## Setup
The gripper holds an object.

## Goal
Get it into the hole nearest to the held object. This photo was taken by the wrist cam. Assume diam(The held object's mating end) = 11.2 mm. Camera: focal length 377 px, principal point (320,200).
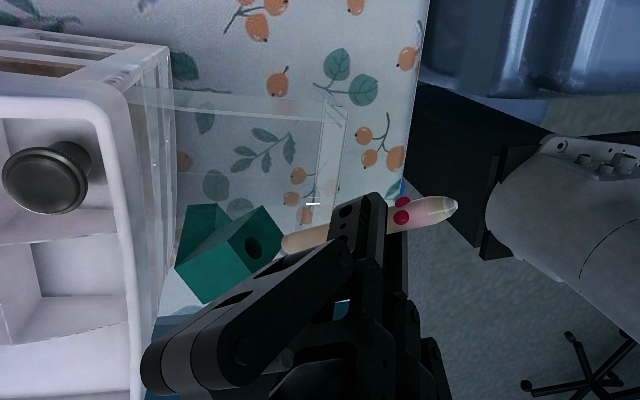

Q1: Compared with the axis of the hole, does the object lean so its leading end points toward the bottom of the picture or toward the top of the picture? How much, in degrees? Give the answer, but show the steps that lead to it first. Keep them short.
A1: Leading end at (284,245)
50 mm back along its center line: (364,226)
If it were straight, that would be at (363,207)
The difference has a component of 16.1 px toward the bottom of the picture
At about 2.21 px/mm, that's 16.1 / 2.21 = 7.3 mm
Its rear end leans asin(7.3 / 50) = 8° that way, so its leading end points toward the top of the picture
Answer: Up, 8 degrees
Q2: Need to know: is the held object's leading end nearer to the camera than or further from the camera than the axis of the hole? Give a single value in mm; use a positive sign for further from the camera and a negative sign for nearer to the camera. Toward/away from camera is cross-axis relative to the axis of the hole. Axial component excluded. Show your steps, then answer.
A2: Leading end at (284,245), hole at (253,248)
Gap along the axis ≈ 14.8 mm
Pushed straight in, it lands at (263,254)
Its miss has a component of 6.8 px further from the camera
Scale that way ≈ 1.23 px/mm
Offset = 6.8 / 1.23 = 5.5 mm
Answer: 5.5
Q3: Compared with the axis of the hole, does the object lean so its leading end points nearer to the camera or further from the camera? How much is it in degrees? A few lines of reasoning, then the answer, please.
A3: Leading end at (284,245)
50 mm back along its center line: (364,226)
If it were straight, that would be at (363,207)
The difference has a component of 5.6 px nearer to the camera
At about 0.89 px/mm, that's 5.6 / 0.89 = 6.3 mm
Its rear end leans asin(6.3 / 50) = 7° that way, so its leading end points further from the camera
Answer: Further, 7 degrees
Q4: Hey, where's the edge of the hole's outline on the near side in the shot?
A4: (246,251)
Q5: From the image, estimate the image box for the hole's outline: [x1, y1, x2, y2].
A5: [244, 236, 262, 259]
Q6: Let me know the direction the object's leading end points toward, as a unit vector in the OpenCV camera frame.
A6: [-0.77, 0.24, 0.59]
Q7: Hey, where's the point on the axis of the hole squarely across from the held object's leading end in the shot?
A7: (273,238)
